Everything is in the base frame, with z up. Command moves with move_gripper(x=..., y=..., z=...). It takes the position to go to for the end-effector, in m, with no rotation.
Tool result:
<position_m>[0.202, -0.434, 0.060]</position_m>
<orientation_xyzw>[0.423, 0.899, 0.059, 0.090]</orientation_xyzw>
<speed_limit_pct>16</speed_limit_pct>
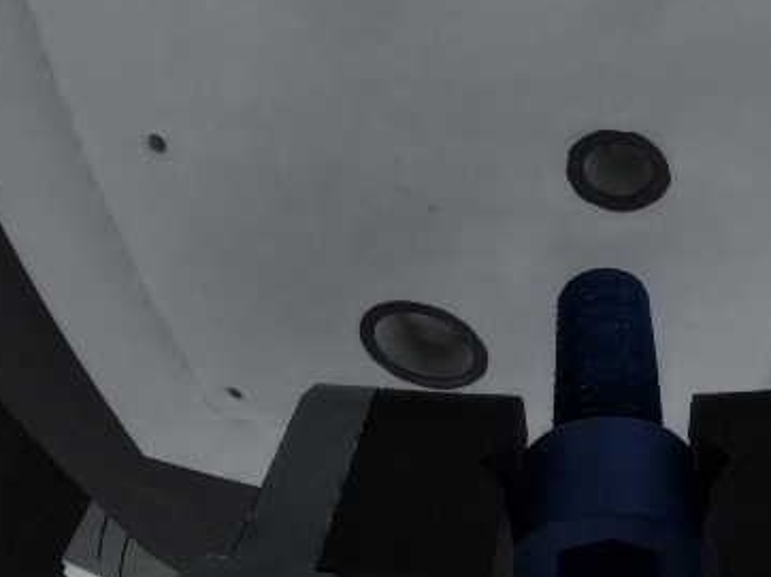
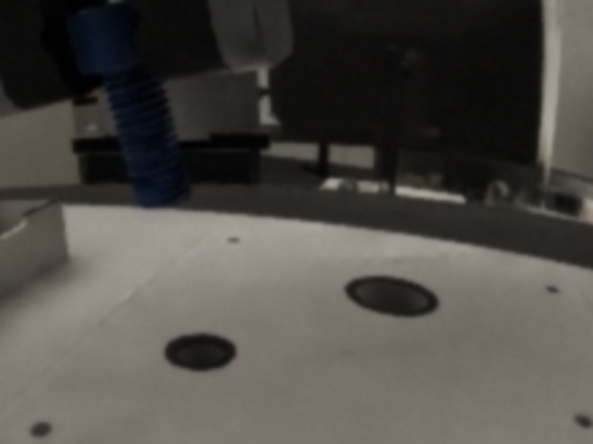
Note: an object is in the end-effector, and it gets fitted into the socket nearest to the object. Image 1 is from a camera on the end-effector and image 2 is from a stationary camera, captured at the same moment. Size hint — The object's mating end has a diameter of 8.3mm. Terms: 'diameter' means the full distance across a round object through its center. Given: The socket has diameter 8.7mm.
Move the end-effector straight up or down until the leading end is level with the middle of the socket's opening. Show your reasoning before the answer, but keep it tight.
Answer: Now at [0.202, -0.434, 0.060]
Move by [0.000, 0.000, -0.029]
x: 0.202 + 0.000 = 0.202
y: -0.434 + 0.000 = -0.434
z: 0.060 - 0.029 = 0.031
Answer: move_gripper(x=0.202, y=-0.434, z=0.031)
